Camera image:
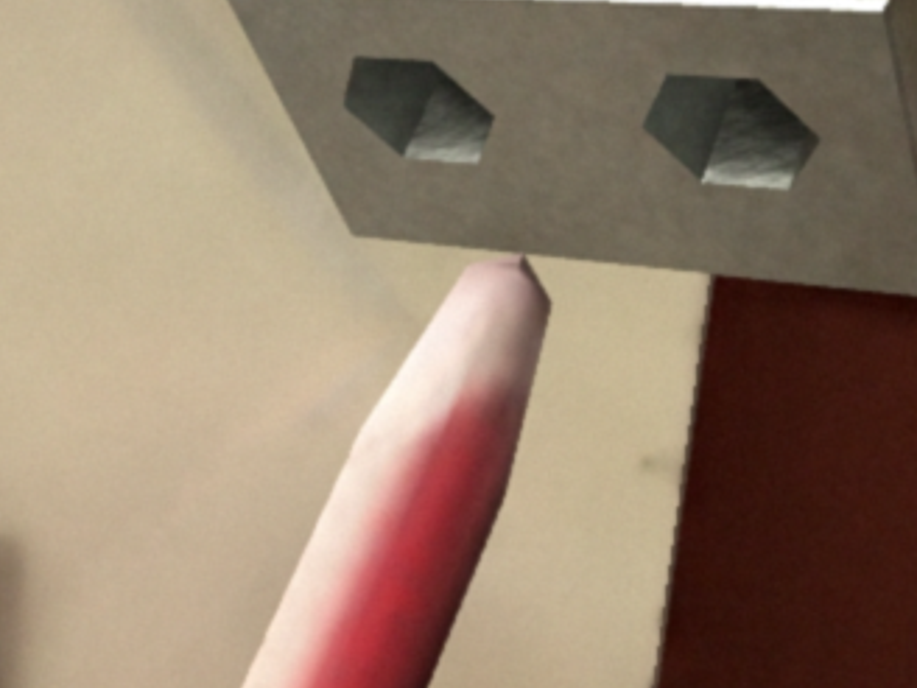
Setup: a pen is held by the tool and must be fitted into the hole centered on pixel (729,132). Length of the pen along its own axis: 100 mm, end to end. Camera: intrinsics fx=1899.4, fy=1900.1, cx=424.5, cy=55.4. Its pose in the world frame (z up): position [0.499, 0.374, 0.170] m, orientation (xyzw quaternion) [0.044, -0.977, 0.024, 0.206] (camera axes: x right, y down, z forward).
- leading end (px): (523, 252)
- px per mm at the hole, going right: 17.2
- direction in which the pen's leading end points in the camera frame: [0.38, -0.75, 0.54]
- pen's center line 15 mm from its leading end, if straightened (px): (434, 475)
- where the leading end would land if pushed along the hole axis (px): (577, 116)

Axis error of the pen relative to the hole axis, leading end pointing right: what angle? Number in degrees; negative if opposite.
1

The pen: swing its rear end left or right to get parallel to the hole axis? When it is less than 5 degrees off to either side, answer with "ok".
ok

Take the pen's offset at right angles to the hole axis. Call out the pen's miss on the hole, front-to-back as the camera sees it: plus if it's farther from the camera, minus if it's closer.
+4 mm

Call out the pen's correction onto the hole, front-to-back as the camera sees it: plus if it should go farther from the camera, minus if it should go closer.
-4 mm

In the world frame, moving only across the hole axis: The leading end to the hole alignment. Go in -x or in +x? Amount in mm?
6 mm -x

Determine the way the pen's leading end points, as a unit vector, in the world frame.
[-0.49, -0.81, -0.32]

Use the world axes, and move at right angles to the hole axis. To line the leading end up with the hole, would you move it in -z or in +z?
+z

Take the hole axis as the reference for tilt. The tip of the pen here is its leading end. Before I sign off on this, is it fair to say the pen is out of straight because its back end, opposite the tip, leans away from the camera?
Yes

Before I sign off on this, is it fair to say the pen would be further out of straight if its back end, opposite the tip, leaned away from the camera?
Yes

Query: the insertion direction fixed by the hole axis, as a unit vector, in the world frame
[-0.48, -0.79, -0.38]
